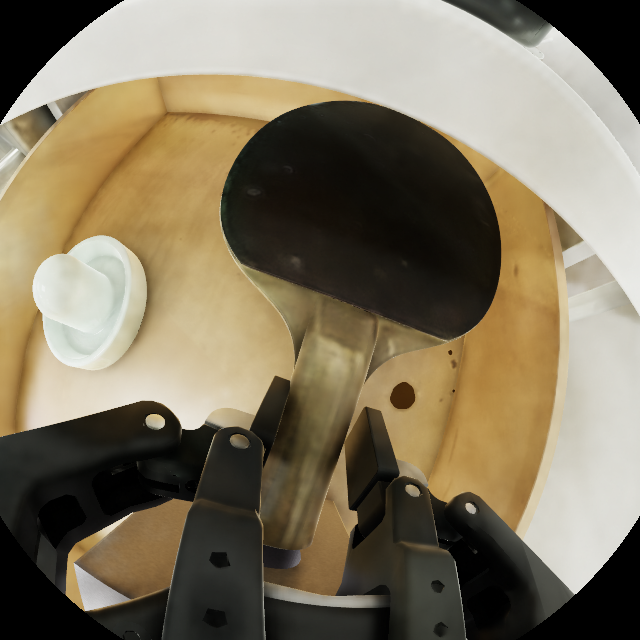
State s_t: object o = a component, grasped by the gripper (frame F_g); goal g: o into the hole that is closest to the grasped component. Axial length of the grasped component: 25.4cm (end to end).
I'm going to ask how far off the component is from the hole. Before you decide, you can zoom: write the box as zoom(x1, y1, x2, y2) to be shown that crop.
zoom(80, 270, 440, 630)
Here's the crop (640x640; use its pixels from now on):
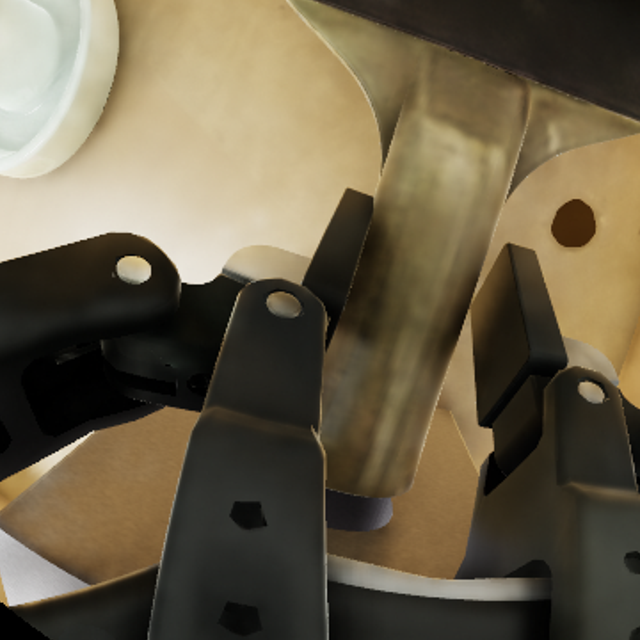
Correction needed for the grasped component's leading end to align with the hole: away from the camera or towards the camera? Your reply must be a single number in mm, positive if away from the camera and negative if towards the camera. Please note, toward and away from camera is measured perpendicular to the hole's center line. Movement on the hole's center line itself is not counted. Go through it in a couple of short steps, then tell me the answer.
Leading end at [341, 464], hole at [320, 489]
Gap along the axis ≈ 8.2 mm
Pushed straight in, it lands at [333, 488]
Its miss has a component of 4.9 px away from the camera
Scale that way ≈ 2.23 px/mm
Offset = 4.9 / 2.23 = 2.2 mm
Answer: -2.2
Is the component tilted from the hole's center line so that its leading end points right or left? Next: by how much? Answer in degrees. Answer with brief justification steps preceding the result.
Leading end at [341, 464]
50 mm back along its center line: [408, 281]
If it were straight, that would be at [400, 278]
The difference has a component of 8.1 px right
At about 4.67 px/mm, that's 8.1 / 4.67 = 1.7 mm
Its tail end leans asin(1.7 / 50) = 2° that way, so its leading end points left
Answer: 2 deg left
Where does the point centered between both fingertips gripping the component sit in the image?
[425, 256]
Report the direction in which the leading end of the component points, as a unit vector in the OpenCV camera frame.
[-0.32, 0.92, -0.24]
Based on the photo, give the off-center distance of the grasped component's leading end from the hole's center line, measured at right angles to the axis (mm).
3.6
